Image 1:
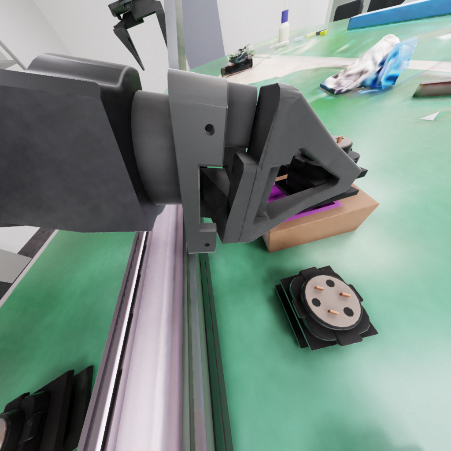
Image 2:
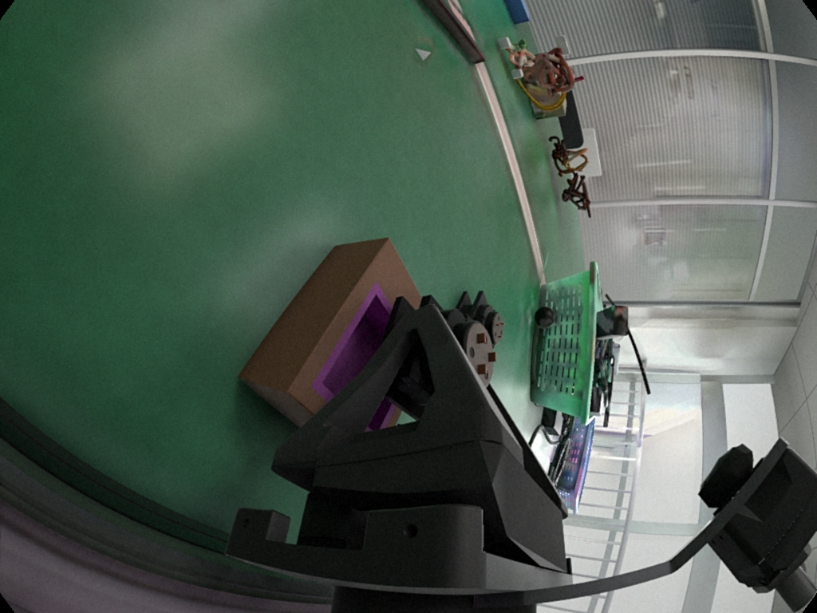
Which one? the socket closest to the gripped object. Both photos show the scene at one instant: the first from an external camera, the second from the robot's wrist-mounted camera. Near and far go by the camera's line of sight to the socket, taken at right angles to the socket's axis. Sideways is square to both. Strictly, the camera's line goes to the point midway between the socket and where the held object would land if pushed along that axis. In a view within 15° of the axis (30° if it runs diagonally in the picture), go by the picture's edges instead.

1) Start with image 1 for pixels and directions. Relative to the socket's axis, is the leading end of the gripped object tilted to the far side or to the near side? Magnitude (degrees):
Near side, 10°
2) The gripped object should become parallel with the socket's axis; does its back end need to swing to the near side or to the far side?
Near side
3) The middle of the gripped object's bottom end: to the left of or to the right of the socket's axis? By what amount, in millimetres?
Right, 12 mm
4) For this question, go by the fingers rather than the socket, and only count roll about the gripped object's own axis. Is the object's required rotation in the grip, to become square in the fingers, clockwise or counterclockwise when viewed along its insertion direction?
Clockwise
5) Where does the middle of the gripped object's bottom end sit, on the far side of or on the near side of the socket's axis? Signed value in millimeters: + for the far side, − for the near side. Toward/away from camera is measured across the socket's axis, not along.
-1
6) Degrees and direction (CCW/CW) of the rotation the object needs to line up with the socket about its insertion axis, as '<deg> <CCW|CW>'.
6 CW
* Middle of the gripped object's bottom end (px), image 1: (311, 189)
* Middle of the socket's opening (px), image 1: (294, 195)
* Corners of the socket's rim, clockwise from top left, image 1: (261, 188), (306, 175), (335, 203), (279, 219)
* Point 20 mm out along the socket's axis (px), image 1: (298, 177)
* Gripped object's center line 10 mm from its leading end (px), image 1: (314, 178)
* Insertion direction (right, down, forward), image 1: [0.23, 0.58, 0.78]
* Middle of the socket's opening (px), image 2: (376, 366)
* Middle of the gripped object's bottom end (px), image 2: (408, 362)
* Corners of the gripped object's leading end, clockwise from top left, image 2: (395, 296), (440, 345), (421, 424), (365, 385)
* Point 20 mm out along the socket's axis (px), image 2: (414, 371)
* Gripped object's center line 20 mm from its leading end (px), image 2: (447, 358)
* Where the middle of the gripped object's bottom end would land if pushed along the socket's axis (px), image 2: (392, 360)
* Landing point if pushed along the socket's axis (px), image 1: (308, 197)
